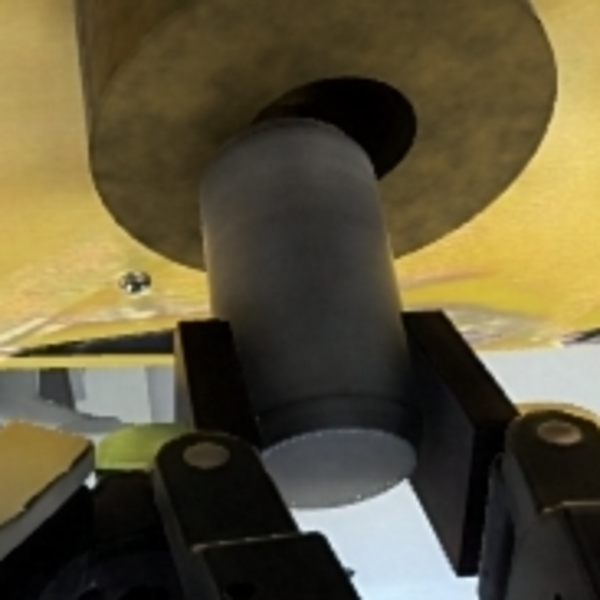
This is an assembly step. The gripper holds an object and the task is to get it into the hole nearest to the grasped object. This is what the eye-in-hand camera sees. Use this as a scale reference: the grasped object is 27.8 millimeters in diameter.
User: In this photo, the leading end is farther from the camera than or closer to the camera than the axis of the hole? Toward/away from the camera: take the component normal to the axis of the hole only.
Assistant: farther
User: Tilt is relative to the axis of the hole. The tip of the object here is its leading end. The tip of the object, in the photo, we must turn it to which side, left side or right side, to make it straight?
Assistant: left
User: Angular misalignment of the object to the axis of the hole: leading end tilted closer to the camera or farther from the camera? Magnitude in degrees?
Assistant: farther, 2°
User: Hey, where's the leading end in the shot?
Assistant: (283,169)
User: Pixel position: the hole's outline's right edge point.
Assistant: (416,119)
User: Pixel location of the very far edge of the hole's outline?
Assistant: (342,195)
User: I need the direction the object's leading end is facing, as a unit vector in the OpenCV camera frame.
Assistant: [-0.02, -0.77, 0.64]
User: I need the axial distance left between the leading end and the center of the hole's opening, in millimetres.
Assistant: 2.2 mm
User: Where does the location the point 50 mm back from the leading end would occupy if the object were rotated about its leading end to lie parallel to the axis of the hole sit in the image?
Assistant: (345,448)
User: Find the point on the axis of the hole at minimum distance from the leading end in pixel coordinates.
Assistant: (332,151)
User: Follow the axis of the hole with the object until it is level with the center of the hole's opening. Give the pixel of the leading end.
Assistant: (281,158)
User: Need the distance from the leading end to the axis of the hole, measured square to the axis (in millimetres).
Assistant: 8.4 mm
